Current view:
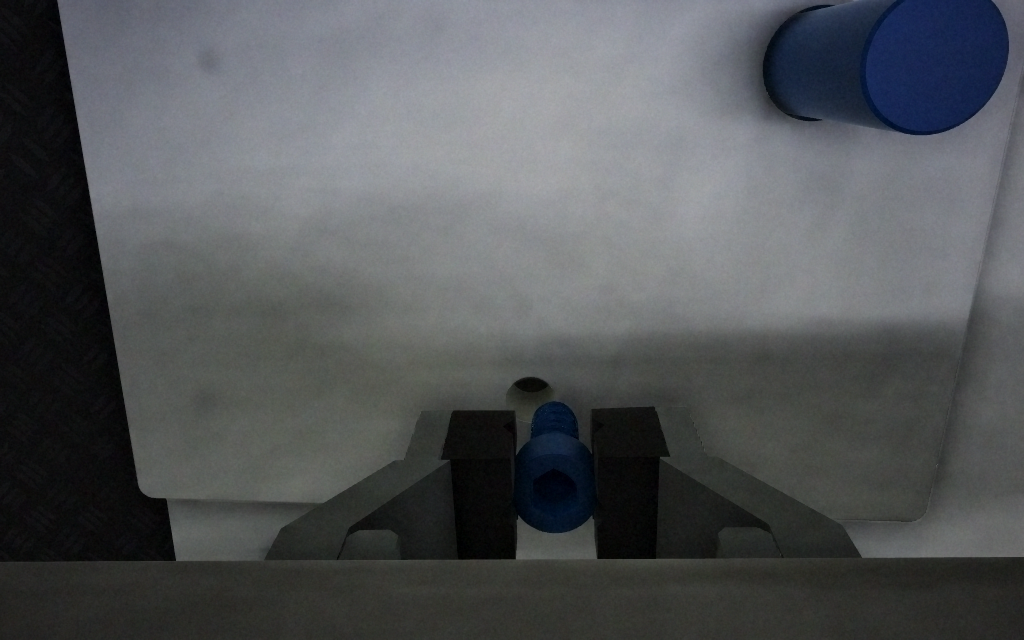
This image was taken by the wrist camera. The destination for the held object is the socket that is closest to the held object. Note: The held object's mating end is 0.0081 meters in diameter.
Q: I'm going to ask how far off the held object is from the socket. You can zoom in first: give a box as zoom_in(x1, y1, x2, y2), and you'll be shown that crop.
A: zoom_in(450, 360, 650, 560)
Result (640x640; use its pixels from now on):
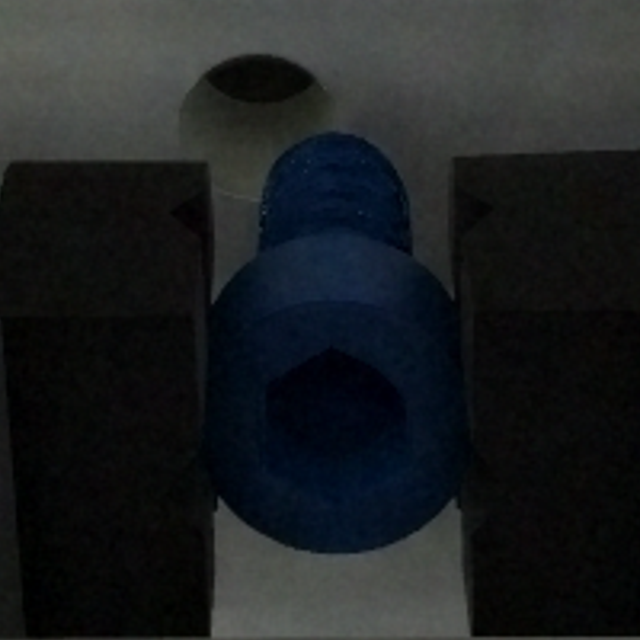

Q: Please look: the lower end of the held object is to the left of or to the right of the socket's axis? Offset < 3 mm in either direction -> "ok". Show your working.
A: Leading end at (334, 201), socket at (258, 129)
Gap along the axis ≈ 3.6 mm
Pushed straight in, it lands at (333, 173)
Its miss has a component of 75.6 px right
Scale that way ≈ 17.46 px/mm
Offset = 75.6 / 17.46 = 4.3 mm
=> Right

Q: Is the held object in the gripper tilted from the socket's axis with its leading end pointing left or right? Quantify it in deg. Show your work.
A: Leading end at (334, 201)
20 mm back along its center line: (334, 355)
If it were straight, that would be at (342, 388)
The difference has a component of 7.3 px left
At about 20.87 px/mm, that's 7.3 / 20.87 = 0.3 mm
Its tail end leans asin(0.3 / 20) = 1° that way, so its leading end points right
=> 1 degree right

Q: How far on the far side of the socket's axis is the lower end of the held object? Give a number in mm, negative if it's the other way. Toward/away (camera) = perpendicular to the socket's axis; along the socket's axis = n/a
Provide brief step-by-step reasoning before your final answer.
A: Leading end at (334, 201), socket at (258, 129)
Gap along the axis ≈ 3.6 mm
Pushed straight in, it lands at (333, 173)
Its miss has a component of 44.4 px to the far side
Scale that way ≈ 15.9 px/mm
Offset = 44.4 / 15.9 = 2.8 mm
=> 2.8

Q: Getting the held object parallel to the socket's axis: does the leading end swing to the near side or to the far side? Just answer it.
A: Near side
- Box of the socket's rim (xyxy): [180, 57, 335, 199]
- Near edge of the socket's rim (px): (257, 56)
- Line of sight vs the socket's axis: 25 degrees
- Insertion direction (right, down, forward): [0.04, -0.32, 0.95]
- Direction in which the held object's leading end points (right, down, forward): [0.06, -0.23, 0.97]
